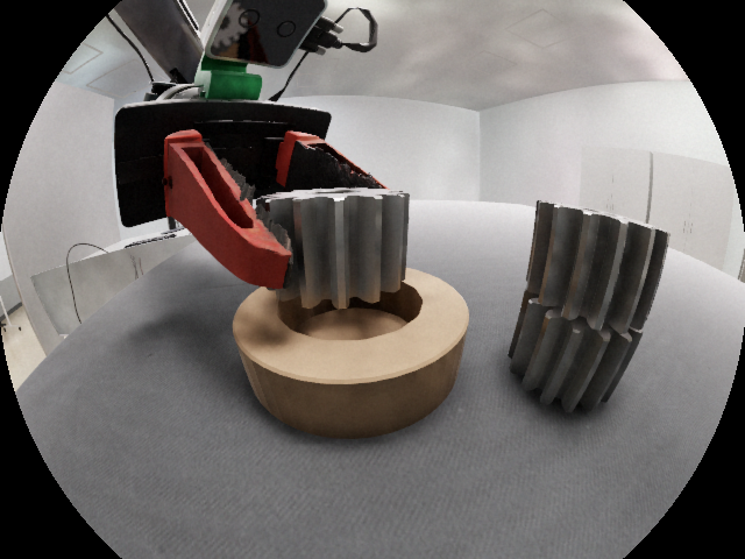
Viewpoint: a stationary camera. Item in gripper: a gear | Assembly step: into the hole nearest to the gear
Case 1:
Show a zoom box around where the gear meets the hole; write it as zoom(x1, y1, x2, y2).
zoom(170, 80, 490, 400)
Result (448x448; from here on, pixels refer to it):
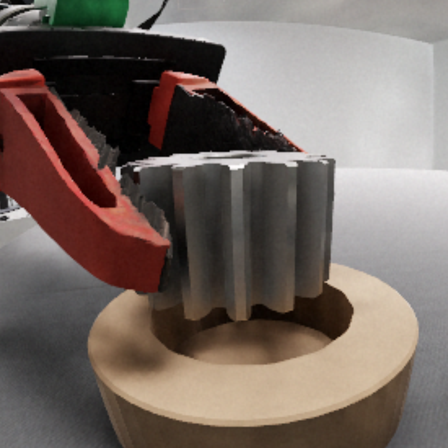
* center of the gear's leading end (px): (231, 274)
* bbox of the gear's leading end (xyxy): [135, 244, 327, 322]
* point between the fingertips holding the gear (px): (258, 243)
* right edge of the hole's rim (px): (349, 299)
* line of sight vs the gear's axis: 67.8°

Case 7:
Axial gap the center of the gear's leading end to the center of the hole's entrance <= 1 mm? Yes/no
no
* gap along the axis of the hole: 0.0069 m
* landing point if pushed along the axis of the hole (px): (233, 302)

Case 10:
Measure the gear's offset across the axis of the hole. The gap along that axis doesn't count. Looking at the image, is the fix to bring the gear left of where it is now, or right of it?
The fix is to bring it right.

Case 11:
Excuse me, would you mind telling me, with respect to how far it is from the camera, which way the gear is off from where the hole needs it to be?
Too far from the camera

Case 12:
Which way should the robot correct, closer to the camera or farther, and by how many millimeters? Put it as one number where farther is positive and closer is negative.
-2.5 mm

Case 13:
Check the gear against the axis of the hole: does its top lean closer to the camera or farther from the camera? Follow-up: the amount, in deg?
closer, 1.7°

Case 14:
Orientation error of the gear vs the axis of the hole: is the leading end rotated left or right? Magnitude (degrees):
left, 1.4°
